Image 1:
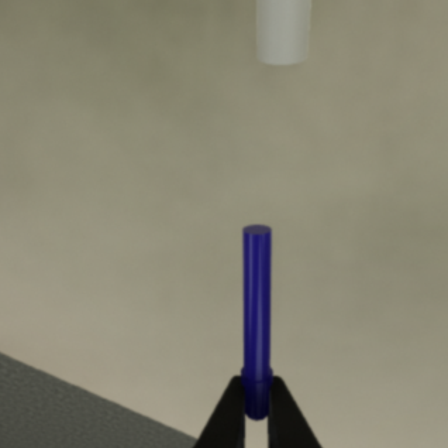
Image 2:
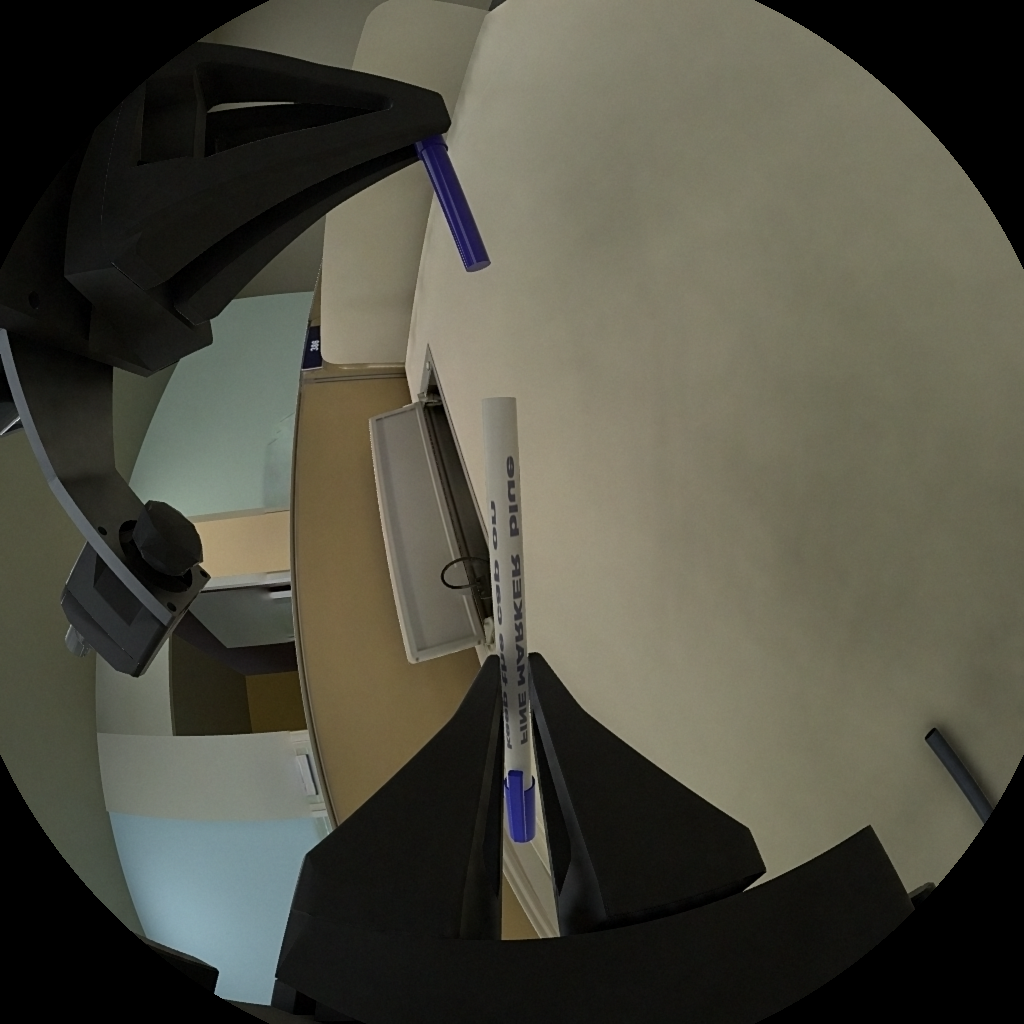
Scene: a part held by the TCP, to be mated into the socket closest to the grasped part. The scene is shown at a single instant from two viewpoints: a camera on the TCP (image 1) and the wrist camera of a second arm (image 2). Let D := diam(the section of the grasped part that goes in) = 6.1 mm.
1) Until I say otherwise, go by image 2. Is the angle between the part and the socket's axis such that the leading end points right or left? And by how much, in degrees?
right, 16°
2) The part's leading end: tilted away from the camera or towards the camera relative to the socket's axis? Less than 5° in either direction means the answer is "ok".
away
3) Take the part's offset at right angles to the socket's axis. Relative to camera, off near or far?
Near
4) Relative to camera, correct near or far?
Far
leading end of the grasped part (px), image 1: (257, 229)
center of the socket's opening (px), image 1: (282, 57)
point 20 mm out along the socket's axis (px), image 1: (279, 166)
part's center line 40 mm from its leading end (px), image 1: (256, 383)
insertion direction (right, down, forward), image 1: [-0.04, -0.75, -0.66]
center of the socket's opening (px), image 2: (498, 399)
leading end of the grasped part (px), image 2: (478, 266)
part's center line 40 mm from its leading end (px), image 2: (429, 143)
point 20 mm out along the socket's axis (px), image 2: (494, 318)
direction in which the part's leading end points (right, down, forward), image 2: [0.32, 0.90, 0.29]
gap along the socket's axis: 3.14 cm
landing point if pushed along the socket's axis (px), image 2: (483, 396)
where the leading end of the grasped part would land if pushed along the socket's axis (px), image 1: (255, 67)
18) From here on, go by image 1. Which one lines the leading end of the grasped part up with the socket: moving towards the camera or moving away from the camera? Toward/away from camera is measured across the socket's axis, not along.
away
